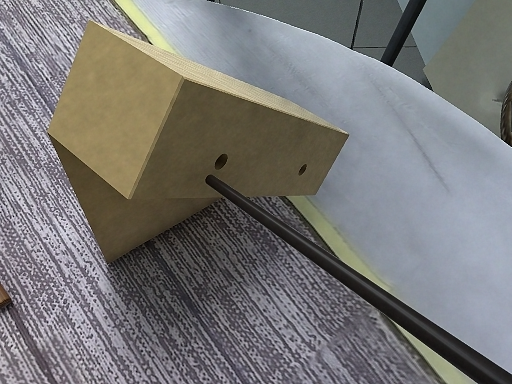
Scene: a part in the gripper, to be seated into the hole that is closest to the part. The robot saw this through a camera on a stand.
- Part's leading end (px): [207, 178]
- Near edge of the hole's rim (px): [217, 158]
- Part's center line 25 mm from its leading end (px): [264, 218]
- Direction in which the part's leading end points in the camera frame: [-0.75, -0.51, 0.41]
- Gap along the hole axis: 4.5 mm
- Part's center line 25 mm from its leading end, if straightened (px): [264, 218]
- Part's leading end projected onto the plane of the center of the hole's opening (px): [198, 171]

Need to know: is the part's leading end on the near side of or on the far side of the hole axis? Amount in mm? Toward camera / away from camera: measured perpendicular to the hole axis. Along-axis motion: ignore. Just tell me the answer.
8.5 mm to the near side

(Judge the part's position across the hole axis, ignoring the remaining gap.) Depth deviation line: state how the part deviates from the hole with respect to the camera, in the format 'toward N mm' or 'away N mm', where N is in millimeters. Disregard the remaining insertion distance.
toward 8.5 mm

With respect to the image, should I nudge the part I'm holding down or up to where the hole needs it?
up
